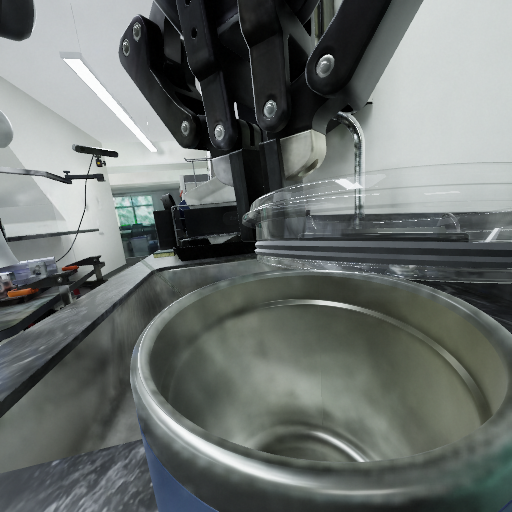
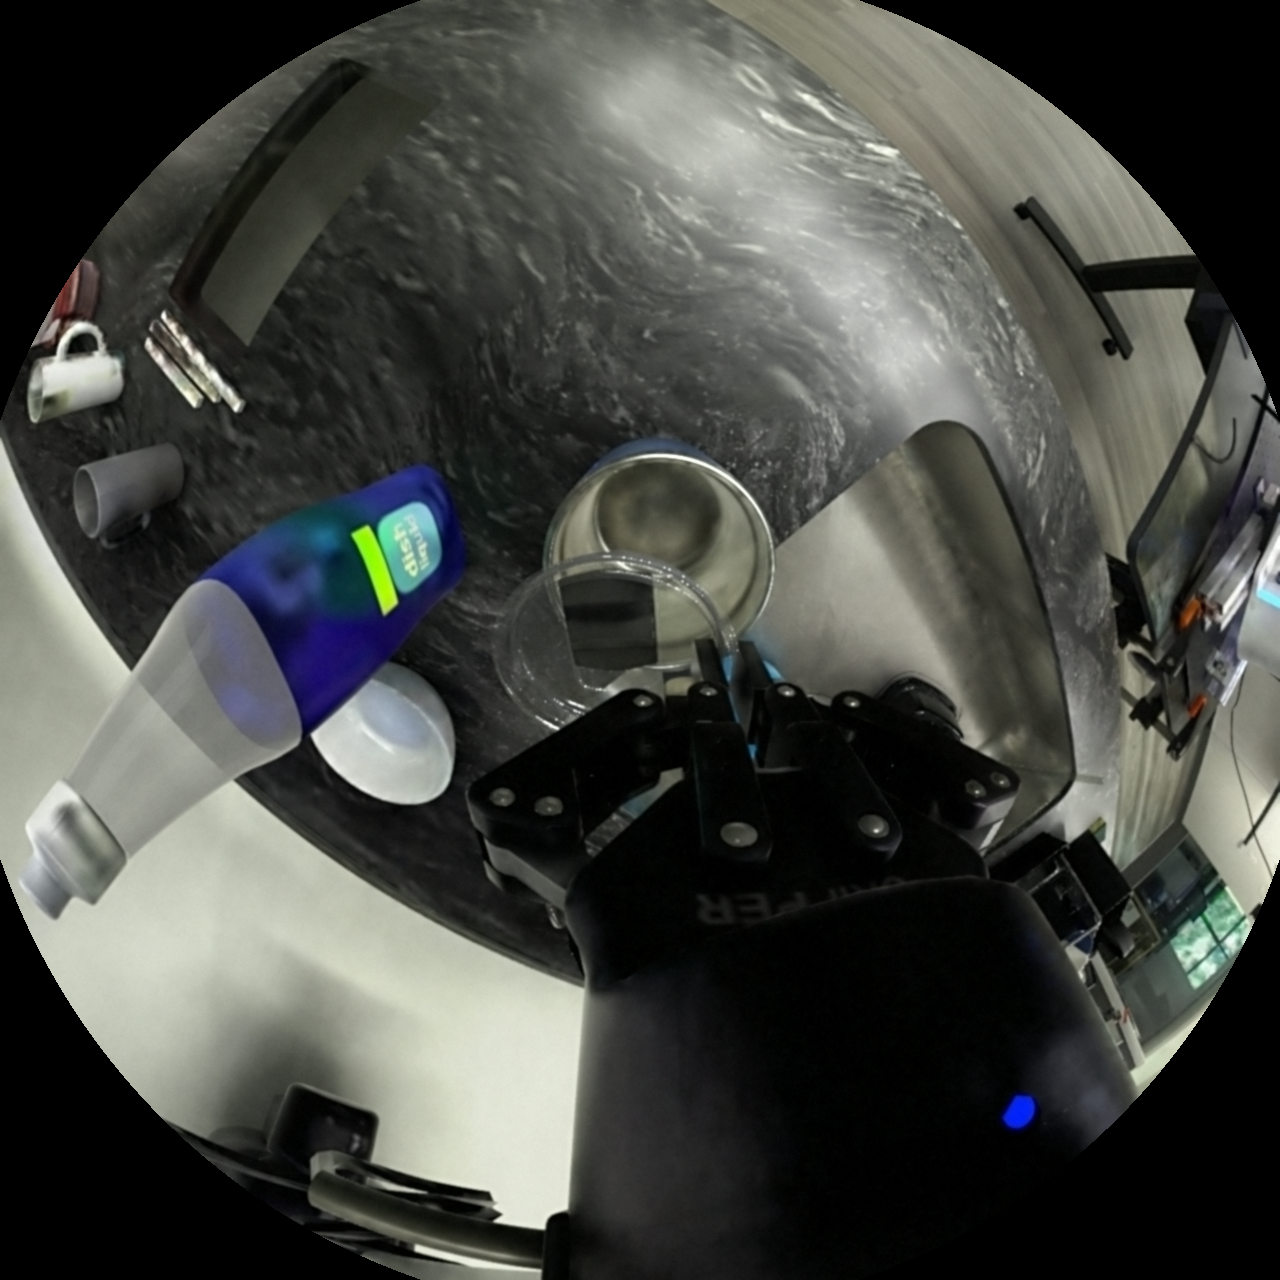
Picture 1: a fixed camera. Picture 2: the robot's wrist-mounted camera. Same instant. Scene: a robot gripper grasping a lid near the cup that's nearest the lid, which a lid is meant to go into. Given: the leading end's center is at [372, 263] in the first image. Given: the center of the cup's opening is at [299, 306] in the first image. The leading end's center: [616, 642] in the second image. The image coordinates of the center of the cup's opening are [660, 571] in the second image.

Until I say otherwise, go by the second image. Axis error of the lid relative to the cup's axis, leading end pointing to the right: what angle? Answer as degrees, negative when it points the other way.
0
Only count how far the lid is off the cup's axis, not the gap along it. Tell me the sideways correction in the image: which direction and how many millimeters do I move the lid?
Right, 15.7 mm
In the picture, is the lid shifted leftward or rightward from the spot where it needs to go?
It's shifted leftward.
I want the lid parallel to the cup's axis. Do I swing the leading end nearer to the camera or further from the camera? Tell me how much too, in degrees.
further, 10°
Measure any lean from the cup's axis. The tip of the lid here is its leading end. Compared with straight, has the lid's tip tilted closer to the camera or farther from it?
Closer to the camera.
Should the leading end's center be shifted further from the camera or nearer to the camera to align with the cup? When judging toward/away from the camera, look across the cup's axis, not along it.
nearer
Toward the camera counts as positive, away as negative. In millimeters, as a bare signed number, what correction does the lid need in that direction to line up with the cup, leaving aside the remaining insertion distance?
26.6
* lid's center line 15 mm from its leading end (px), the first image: [374, 220]
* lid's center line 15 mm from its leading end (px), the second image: [613, 667]
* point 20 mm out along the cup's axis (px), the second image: [662, 591]
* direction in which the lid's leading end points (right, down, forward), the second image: [0.03, -0.62, 0.79]
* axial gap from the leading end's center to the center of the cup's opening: 7.5 mm
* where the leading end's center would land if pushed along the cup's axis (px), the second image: [617, 633]
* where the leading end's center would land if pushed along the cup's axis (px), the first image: [372, 284]
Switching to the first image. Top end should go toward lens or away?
toward
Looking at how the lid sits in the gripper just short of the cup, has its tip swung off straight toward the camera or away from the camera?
Its tip has swung 10° toward the camera.
